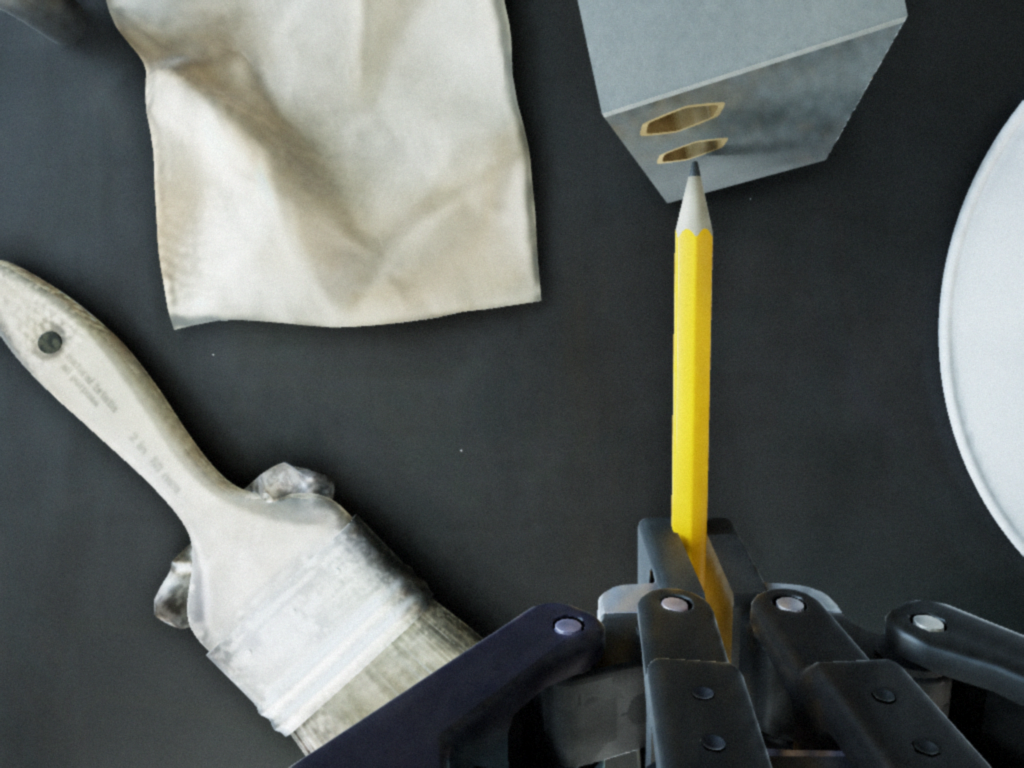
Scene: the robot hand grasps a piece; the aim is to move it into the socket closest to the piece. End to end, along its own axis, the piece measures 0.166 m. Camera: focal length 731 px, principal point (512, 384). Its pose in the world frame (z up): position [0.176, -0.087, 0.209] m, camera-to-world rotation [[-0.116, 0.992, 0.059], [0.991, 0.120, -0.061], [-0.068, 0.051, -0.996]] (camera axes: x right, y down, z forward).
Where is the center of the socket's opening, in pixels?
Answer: (691, 151)

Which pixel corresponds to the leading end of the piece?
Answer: (694, 161)

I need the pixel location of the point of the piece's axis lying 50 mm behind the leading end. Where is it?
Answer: (690, 407)

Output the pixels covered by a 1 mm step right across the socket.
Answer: 5.2

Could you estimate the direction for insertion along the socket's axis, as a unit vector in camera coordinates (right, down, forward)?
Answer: [-0.22, -0.98, -0.04]

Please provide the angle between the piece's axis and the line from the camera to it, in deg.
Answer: 82 degrees

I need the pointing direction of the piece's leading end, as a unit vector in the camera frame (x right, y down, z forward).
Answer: [-0.02, -0.99, -0.15]

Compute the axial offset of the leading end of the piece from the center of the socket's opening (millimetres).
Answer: 2.1 mm

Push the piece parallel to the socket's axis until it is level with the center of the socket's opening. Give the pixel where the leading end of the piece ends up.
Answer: (692, 150)

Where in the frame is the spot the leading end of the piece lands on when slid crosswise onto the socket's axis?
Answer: (693, 161)

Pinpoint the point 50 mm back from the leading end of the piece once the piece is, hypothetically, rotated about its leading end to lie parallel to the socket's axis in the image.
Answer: (746, 404)

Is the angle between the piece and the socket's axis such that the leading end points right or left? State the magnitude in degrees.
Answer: right, 13 degrees

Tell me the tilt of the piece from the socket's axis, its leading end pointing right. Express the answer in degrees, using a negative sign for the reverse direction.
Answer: 13

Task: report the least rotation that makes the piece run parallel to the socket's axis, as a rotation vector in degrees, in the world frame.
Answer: [2, -5, 12]

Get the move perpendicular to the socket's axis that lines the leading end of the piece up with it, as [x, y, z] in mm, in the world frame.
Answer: [0.1, -0.2, -0.1]

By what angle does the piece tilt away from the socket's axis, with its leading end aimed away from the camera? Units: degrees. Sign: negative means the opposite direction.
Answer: -3

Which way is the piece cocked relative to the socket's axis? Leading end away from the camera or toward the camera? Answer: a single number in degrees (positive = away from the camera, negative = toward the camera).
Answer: -3

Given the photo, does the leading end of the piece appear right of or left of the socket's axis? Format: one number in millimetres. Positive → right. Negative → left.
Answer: 0.2

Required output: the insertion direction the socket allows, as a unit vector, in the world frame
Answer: [-0.94, -0.33, 0.00]
